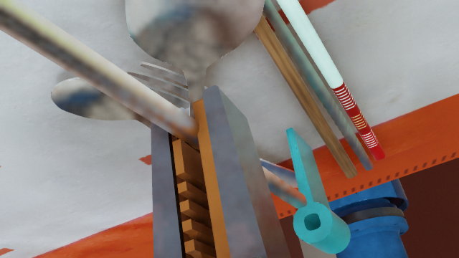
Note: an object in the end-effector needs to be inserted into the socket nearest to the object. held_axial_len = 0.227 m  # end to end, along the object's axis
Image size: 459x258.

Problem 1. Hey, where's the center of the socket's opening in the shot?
[312, 221]
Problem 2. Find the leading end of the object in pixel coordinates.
[300, 201]
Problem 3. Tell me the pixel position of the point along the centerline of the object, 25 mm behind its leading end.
[282, 190]
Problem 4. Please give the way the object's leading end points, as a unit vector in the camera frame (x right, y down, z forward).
[0.39, 0.31, 0.87]
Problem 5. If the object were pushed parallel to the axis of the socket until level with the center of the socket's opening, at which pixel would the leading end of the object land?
[317, 214]
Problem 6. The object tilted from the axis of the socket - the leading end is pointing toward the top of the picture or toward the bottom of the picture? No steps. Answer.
up
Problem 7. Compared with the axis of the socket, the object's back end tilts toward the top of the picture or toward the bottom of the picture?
down
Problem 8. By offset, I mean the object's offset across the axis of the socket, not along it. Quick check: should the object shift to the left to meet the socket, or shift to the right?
It should shift to the left.
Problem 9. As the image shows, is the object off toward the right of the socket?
Yes
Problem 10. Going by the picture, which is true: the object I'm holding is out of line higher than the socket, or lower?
higher
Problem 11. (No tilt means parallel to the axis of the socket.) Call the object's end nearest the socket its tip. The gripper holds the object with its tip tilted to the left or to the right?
The tip is tilted to the left.
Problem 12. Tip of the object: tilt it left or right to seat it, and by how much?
Right by 6°
